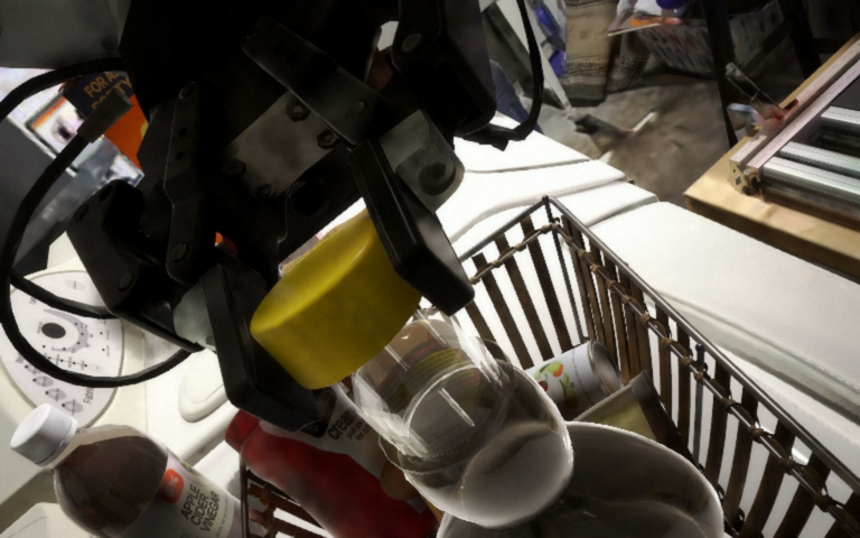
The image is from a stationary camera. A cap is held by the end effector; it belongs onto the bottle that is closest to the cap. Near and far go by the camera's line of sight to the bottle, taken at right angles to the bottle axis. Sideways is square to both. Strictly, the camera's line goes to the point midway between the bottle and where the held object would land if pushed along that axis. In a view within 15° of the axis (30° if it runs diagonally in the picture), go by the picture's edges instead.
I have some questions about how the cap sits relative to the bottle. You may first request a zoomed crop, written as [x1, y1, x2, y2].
[270, 210, 580, 520]
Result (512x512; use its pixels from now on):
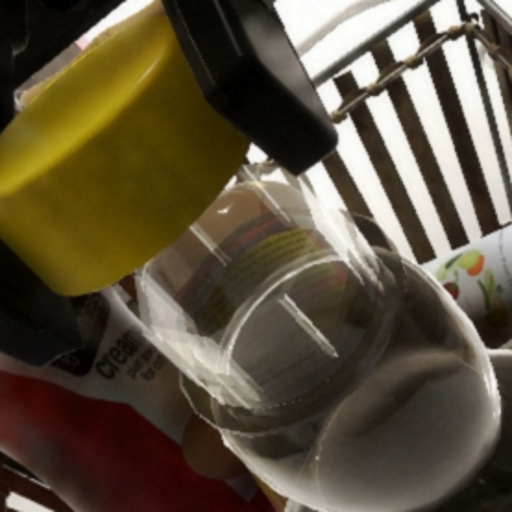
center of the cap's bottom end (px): (152,194)
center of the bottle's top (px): (225,248)
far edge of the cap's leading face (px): (124,164)
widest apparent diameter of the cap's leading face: 272 px
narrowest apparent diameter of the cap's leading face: 91 px
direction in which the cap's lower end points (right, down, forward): [0.61, 0.72, 0.33]
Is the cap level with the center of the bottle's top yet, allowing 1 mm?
no
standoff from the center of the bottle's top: 9 mm
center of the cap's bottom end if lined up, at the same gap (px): (185,206)
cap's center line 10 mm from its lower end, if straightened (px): (104,144)
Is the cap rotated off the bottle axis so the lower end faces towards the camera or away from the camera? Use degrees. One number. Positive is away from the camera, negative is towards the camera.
-14
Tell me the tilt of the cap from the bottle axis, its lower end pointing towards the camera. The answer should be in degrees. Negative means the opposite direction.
14
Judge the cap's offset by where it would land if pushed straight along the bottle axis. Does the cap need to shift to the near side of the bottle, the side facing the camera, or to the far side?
near
